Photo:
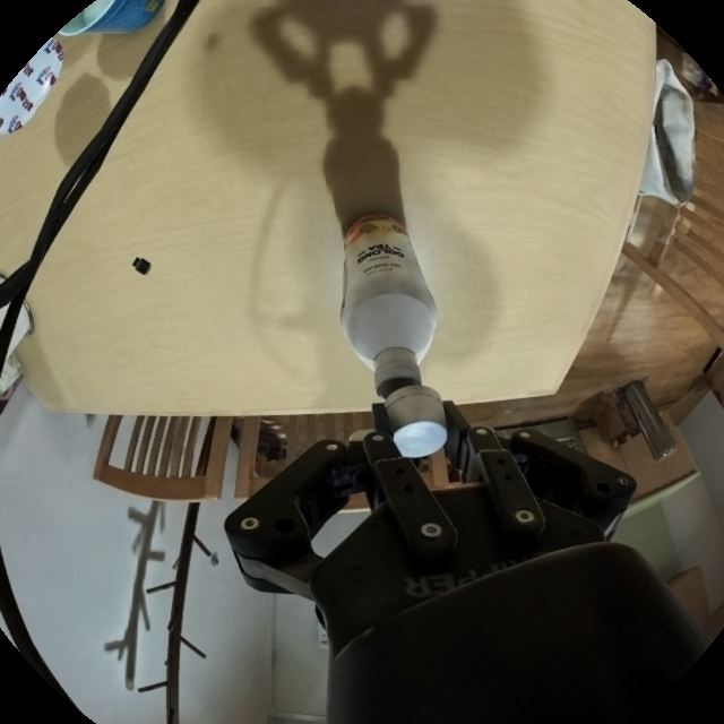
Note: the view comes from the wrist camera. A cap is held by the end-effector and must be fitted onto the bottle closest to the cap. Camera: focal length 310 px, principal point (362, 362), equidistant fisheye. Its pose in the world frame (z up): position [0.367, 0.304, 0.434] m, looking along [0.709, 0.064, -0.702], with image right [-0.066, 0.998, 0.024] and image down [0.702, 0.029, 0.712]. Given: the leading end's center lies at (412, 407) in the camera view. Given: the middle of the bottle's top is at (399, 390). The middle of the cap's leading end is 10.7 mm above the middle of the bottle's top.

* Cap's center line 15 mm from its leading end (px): (416, 428)
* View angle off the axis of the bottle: 51 degrees
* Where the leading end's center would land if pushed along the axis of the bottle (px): (410, 392)
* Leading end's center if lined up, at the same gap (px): (401, 405)
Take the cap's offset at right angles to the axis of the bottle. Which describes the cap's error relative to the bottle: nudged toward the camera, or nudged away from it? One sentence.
It's nudged away from the camera.
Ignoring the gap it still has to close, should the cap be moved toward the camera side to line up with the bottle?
Yes
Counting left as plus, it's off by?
-5.9 mm
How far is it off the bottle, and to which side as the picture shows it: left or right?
5.9 mm to the right
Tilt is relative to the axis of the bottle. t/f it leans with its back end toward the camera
true
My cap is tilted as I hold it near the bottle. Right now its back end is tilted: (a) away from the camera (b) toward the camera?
b
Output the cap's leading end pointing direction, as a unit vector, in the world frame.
[0.14, 0.01, -0.99]
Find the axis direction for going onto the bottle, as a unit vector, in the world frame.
[0.00, 0.00, -1.00]
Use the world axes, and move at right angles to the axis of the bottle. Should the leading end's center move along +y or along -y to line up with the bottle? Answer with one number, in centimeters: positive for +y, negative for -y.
-0.65
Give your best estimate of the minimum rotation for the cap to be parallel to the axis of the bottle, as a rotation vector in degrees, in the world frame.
[-1, 8, 0]
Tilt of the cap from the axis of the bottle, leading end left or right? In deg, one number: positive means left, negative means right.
2
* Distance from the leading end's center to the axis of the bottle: 0.67 cm
